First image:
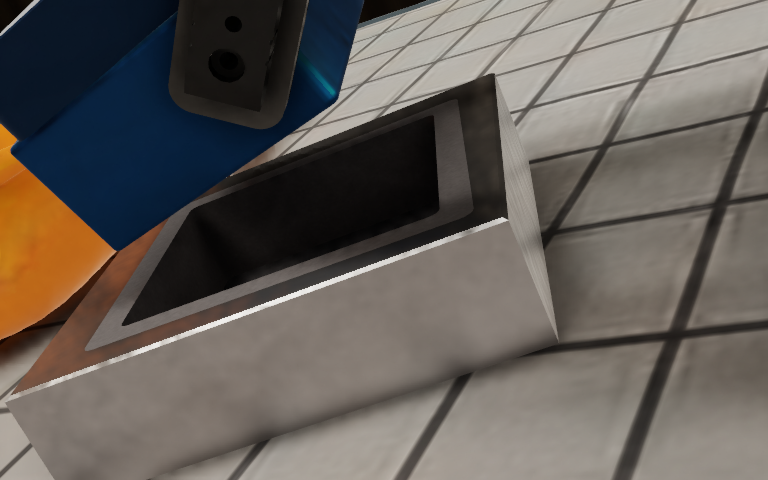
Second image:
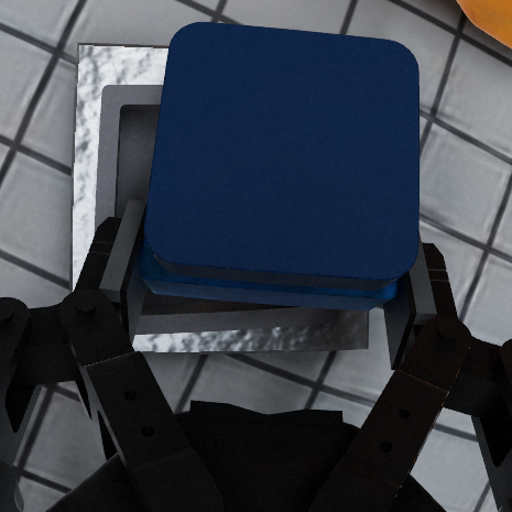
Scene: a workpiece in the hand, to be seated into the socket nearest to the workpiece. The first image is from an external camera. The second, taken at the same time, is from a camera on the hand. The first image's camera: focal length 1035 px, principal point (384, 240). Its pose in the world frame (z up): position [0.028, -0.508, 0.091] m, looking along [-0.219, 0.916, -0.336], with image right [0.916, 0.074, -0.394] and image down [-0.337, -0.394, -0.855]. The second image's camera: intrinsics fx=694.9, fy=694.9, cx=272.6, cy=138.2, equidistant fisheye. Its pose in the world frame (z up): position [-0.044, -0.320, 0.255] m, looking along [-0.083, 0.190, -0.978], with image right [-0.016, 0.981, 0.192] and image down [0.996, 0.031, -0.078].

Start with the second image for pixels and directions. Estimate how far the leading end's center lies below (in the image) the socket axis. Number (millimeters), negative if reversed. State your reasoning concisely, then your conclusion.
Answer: Leading end at (275, 198), socket at (217, 209)
Gap along the axis ≈ 21.0 mm
Pushed straight in, it lands at (263, 198)
Its miss has a component of 11.2 px toward the top of the picture
Scale that way ≈ 3.01 px/mm
Offset = 11.2 / 3.01 = 3.7 mm
=> -3.7
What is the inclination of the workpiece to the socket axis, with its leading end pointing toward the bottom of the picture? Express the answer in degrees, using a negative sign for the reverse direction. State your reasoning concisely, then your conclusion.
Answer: Leading end at (275, 198)
30 mm back along its center line: (282, 169)
If it were straight, that would be at (297, 199)
The difference has a component of 30.1 px toward the top of the picture
At about 3.8 px/mm, that's 30.1 / 3.8 = 7.9 mm
Its tail end leans asin(7.9 / 30) = 15° that way, so its leading end points toward the bottom of the picture
=> 15
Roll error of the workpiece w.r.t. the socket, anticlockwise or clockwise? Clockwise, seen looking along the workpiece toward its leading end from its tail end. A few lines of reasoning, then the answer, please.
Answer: Across its leading end, its midline runs from (169, 183) to (380, 212)
Matched to the socket, that would run from (167, 198) to (380, 198)
So it's rolled about 8° clockwise
=> Clockwise
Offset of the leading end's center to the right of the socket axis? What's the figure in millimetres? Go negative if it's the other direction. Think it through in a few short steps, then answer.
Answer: Leading end at (275, 198), socket at (217, 209)
Gap along the axis ≈ 21.0 mm
Pushed straight in, it lands at (263, 198)
Its miss has a component of 45.3 px to the right
Scale that way ≈ 2.98 px/mm
Offset = 45.3 / 2.98 = 15.2 mm
=> 15.2
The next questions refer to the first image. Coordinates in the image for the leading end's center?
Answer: (250, 114)
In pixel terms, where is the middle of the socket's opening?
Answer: (294, 210)
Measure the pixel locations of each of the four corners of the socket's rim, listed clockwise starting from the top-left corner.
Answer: (192, 208), (444, 109), (437, 213), (108, 334)
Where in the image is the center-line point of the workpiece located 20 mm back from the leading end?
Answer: (190, 49)
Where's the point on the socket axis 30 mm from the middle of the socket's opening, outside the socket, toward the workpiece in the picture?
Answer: (235, 89)
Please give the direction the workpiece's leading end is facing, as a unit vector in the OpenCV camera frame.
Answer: [0.63, 0.68, 0.38]
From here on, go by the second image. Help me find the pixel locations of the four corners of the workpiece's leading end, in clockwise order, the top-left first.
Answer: (187, 83), (388, 111), (371, 321), (151, 293)
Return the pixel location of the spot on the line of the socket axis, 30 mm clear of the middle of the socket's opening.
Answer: (229, 211)
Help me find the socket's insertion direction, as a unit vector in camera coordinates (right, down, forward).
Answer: [-0.19, 0.08, 0.98]
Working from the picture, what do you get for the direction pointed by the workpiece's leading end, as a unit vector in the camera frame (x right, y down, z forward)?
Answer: [-0.06, 0.34, 0.94]
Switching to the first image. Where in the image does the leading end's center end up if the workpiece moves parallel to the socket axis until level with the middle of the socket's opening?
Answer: (289, 192)
